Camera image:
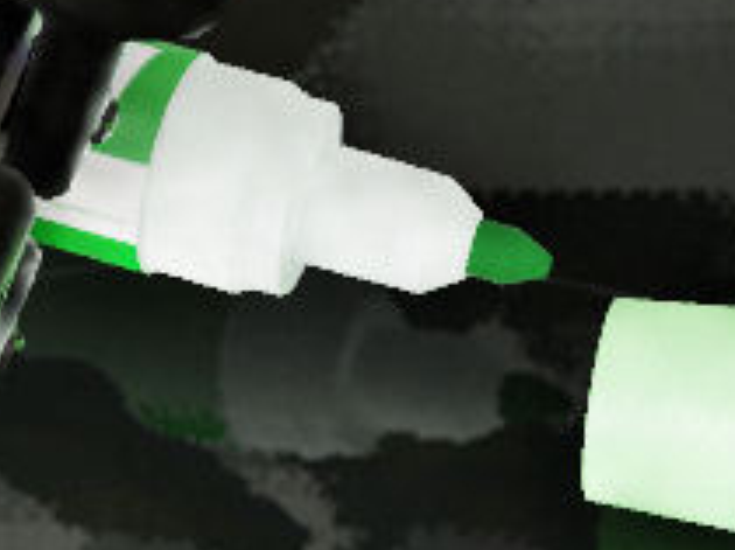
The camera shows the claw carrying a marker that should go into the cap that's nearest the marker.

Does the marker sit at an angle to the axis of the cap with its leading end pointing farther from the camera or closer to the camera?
Farther

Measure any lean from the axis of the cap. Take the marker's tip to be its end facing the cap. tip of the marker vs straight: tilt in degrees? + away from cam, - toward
+6°

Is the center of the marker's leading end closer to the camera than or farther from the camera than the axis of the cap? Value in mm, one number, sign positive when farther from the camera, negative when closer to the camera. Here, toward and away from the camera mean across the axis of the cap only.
1.1

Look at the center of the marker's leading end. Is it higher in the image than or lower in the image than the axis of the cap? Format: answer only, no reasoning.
Higher

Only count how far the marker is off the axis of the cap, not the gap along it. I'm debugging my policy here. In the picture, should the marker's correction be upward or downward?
Downward

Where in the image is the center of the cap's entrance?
(602, 399)

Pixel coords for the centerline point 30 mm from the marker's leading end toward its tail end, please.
(179, 165)

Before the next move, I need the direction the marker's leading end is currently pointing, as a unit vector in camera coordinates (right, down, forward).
[0.93, 0.28, -0.22]

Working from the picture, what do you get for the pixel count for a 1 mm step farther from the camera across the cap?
1.7

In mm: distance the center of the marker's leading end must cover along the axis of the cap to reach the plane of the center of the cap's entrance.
5.4 mm

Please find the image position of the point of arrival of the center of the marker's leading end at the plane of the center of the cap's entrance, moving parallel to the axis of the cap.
(621, 276)
